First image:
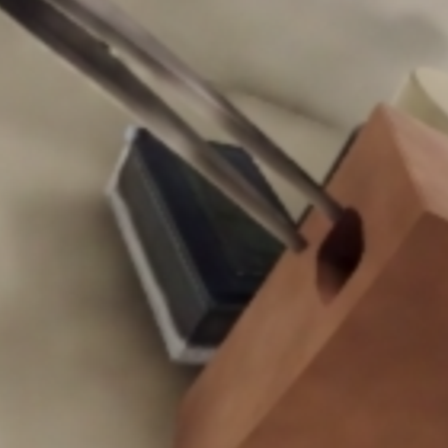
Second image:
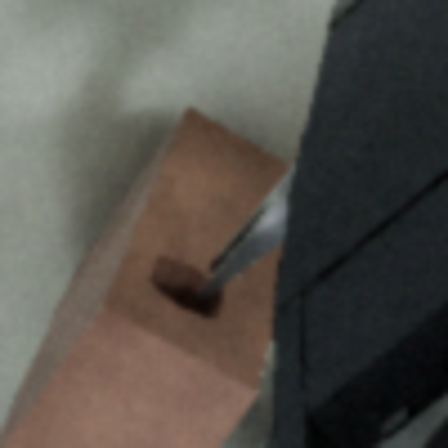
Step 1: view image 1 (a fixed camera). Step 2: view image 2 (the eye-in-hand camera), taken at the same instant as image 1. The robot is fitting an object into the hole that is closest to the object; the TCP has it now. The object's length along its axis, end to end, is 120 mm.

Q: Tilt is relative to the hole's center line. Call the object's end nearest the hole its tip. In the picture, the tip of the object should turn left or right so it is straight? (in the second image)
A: right
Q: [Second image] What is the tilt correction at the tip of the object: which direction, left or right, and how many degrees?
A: Right, 9°
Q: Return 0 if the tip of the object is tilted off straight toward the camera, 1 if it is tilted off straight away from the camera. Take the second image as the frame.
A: 1
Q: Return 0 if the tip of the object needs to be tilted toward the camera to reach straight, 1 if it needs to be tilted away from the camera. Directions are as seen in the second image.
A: 0
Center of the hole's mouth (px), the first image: (338, 254)
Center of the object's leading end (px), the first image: (321, 233)
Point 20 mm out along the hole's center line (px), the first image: (177, 185)
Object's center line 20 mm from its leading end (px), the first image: (189, 114)
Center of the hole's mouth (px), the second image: (187, 286)
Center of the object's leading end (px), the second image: (205, 281)
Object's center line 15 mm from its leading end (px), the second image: (264, 228)
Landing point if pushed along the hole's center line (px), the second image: (195, 294)
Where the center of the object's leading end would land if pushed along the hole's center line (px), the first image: (340, 241)
